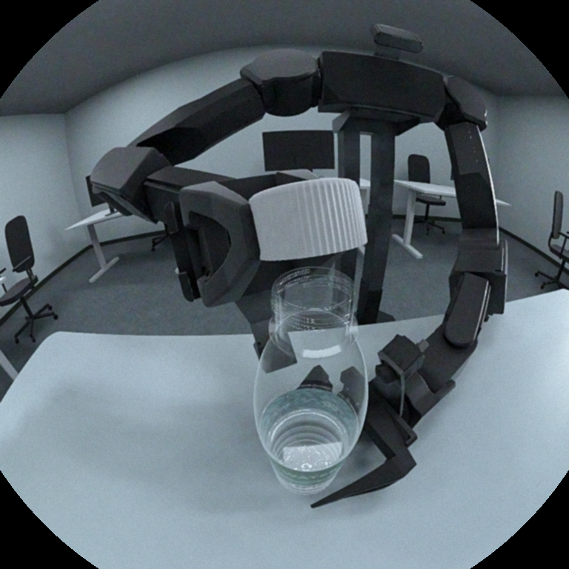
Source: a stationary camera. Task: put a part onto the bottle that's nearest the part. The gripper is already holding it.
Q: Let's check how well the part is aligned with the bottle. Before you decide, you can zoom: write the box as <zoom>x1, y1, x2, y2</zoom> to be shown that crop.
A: <zoom>220, 130, 450, 360</zoom>
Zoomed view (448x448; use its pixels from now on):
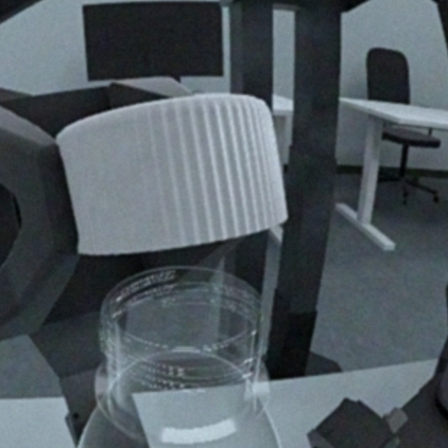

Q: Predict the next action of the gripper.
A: Swing the part's tail end 9° right and 15° to the near side, pivoting on its lower end. Shift the part 0.7 mm right and 2.1 mm to the far side. Then slide it straight on.

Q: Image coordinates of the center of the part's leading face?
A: (179, 229)

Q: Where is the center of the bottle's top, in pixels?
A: (183, 302)

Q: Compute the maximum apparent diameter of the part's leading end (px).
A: 216 px

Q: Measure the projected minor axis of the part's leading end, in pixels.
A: 29 px

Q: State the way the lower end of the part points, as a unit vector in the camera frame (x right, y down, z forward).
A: [0.18, 0.95, 0.26]

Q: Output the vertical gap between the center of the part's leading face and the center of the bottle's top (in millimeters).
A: 13.9 mm

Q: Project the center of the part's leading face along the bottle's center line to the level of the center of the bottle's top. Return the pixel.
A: (179, 309)

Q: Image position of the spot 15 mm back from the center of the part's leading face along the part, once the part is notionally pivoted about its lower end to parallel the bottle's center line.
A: (178, 128)
